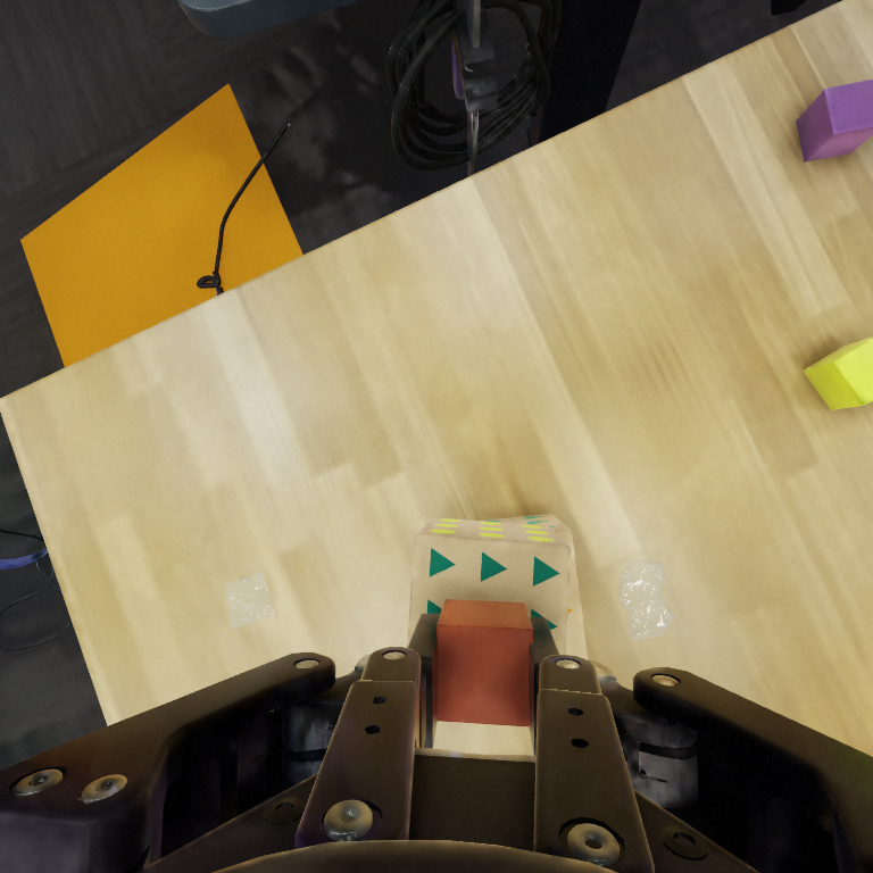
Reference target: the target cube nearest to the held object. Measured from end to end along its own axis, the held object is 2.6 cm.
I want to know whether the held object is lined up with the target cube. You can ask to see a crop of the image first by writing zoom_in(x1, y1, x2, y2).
zoom_in(350, 460, 680, 790)
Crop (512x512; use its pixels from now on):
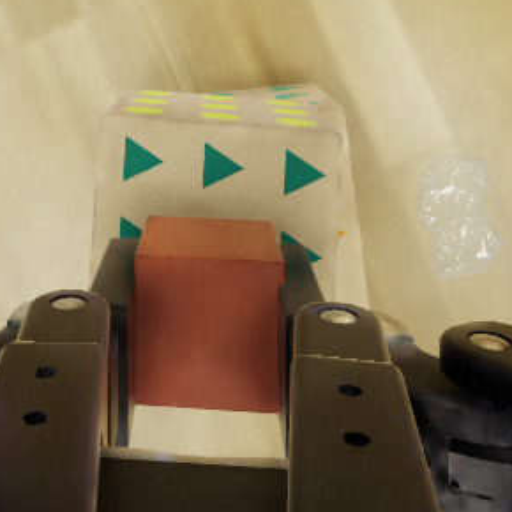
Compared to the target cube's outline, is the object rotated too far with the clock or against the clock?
against
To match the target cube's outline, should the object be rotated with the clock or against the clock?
with
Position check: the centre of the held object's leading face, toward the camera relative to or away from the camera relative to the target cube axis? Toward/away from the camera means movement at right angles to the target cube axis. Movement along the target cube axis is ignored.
Away
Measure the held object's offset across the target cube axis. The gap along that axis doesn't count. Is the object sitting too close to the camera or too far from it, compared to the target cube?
Too far
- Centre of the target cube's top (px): (212, 248)
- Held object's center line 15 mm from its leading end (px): (208, 309)
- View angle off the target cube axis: 17°
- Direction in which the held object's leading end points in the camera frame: [0.10, 0.05, 0.99]
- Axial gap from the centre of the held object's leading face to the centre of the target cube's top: 1.27 cm
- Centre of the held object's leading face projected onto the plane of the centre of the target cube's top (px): (208, 259)
